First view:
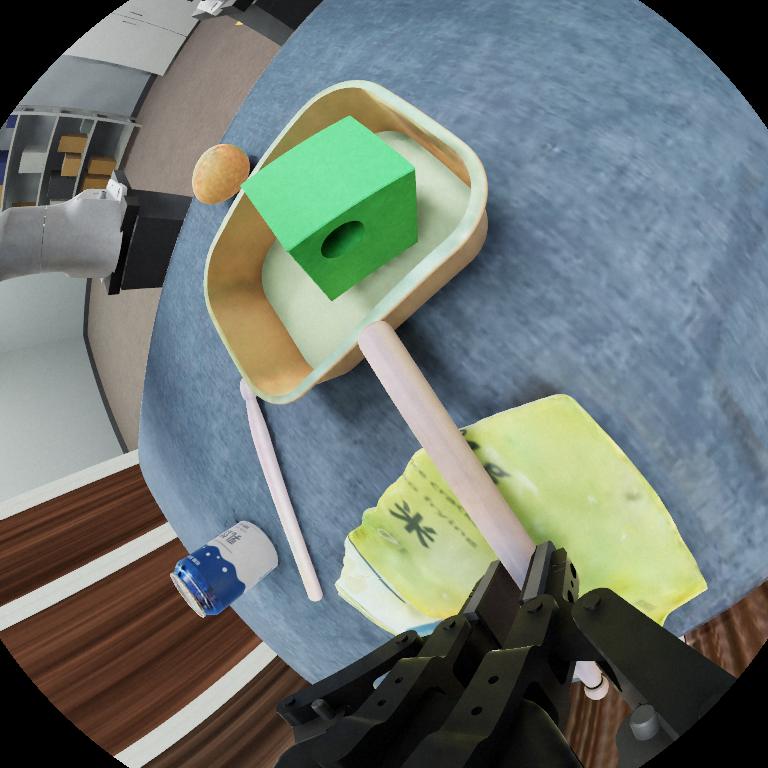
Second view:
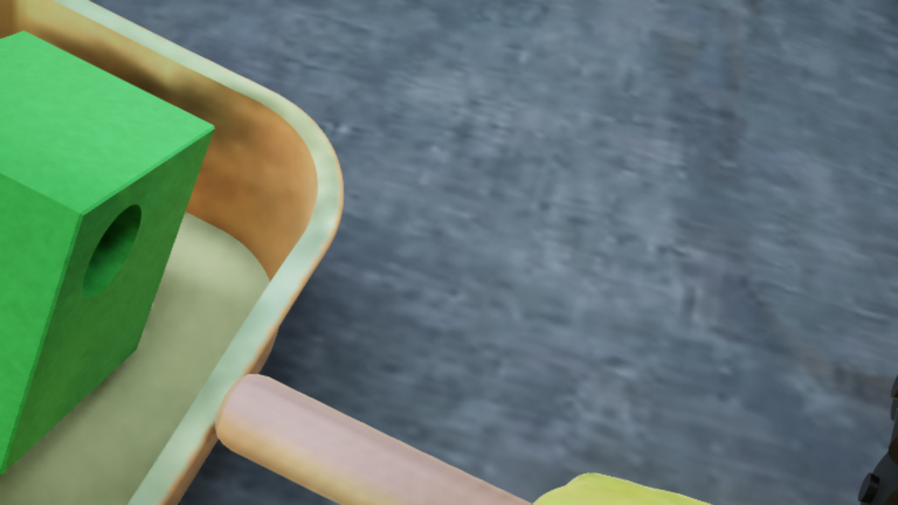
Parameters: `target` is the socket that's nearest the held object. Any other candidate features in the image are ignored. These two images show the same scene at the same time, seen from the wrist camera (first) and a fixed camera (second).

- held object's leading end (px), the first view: (369, 328)
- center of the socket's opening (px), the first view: (343, 240)
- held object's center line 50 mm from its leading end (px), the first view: (440, 434)
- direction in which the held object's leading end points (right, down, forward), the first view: [-0.54, -0.82, 0.17]
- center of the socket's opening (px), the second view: (112, 251)
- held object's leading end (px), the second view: (227, 402)
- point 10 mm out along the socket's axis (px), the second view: (158, 274)
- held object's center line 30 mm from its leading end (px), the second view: (371, 470)
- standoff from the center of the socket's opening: 34.4 mm
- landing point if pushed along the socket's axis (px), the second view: (65, 320)
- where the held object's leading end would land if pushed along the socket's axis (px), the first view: (324, 268)
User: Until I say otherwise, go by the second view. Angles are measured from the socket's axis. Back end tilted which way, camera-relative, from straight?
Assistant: Toward the camera.
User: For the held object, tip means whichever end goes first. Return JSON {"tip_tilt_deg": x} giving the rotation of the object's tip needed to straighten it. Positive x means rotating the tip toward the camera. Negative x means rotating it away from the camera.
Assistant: {"tip_tilt_deg": 3}
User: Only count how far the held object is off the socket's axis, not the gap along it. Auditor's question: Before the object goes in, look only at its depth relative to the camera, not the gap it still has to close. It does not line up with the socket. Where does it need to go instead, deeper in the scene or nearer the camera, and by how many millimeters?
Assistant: Deeper in the scene, 4.8 mm
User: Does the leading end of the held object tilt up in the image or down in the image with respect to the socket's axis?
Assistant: down
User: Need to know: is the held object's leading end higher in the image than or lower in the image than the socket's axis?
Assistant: lower
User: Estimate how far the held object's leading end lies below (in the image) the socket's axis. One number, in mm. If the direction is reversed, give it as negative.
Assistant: +15.6
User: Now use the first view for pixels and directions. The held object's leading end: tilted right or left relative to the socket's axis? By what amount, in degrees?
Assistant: right, 2°
